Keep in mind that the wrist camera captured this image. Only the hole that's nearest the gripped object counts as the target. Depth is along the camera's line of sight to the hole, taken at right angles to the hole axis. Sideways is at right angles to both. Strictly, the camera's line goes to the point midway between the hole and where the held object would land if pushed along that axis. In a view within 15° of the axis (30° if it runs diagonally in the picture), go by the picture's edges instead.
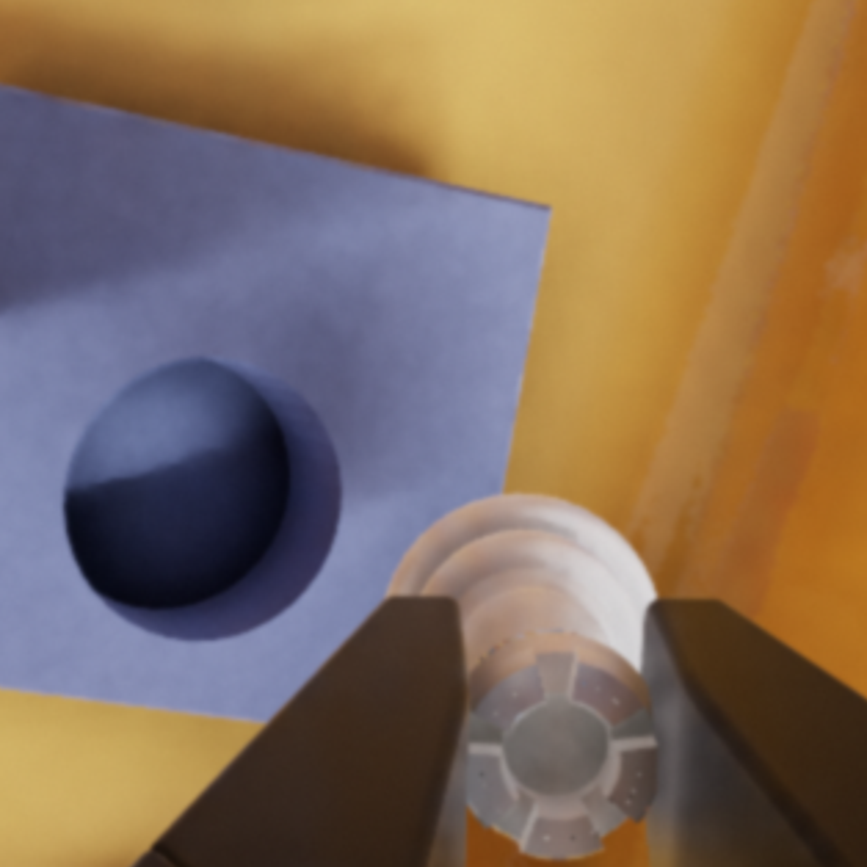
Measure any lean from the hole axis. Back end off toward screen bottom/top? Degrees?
Toward screen bottom, 11°

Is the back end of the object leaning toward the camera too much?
Yes

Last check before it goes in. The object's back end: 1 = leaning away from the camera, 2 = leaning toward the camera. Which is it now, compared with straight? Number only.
2

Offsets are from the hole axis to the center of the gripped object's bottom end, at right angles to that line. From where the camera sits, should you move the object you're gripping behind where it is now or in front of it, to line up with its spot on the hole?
In front
